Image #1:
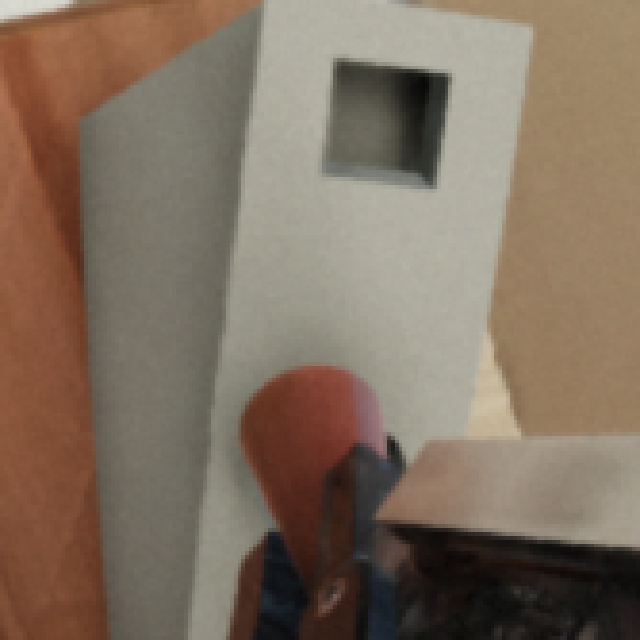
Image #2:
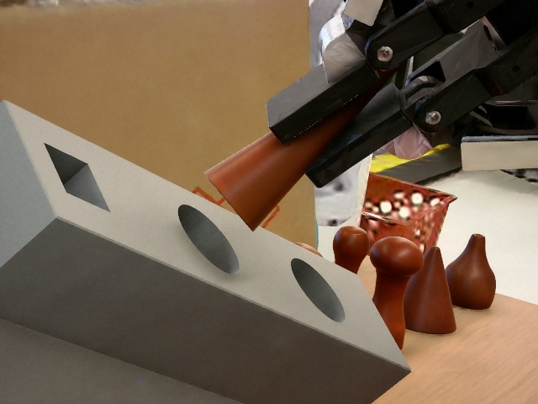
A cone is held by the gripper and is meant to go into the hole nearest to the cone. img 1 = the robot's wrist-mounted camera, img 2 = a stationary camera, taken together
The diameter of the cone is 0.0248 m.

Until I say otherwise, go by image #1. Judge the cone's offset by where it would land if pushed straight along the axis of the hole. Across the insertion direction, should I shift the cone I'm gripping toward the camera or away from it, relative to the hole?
I should shift it away from the camera.
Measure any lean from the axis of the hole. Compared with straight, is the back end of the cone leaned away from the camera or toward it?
Away from the camera
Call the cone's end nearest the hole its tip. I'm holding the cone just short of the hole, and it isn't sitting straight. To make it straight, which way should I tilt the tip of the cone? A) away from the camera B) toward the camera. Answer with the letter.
A
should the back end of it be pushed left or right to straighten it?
left
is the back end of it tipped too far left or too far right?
right
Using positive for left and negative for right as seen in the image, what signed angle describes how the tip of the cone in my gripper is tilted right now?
6.7°
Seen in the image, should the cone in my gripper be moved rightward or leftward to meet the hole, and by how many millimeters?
Rightward, 3 mm
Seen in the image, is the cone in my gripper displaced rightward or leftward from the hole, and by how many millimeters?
Leftward, 3 mm
